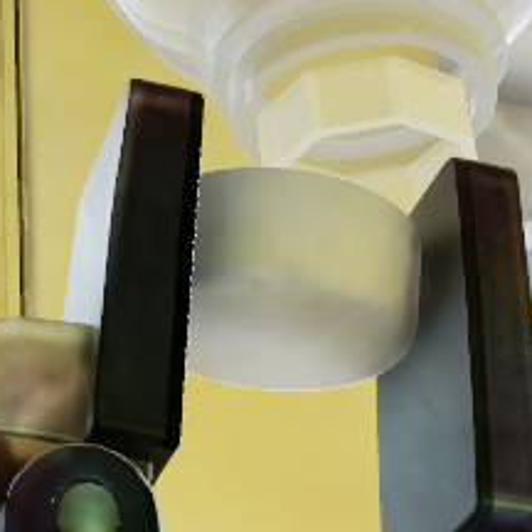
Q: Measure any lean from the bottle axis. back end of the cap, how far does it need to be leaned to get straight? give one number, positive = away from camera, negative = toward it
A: -2°

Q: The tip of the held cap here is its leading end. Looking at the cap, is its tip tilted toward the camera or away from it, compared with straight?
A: toward

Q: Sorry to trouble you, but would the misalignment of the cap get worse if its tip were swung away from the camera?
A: No

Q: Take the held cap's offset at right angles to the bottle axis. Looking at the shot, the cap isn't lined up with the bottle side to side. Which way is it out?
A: Left

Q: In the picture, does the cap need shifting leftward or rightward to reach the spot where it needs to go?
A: It needs shifting rightward.

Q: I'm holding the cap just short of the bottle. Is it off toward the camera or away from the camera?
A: It's off toward the camera.

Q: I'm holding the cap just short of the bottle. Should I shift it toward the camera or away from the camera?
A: I should shift it away from the camera.

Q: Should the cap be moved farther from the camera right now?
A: Yes

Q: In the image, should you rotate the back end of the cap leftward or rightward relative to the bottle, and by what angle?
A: Rightward, 9°

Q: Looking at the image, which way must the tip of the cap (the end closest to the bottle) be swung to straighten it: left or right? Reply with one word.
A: left

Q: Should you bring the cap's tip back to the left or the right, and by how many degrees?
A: The left, 9°
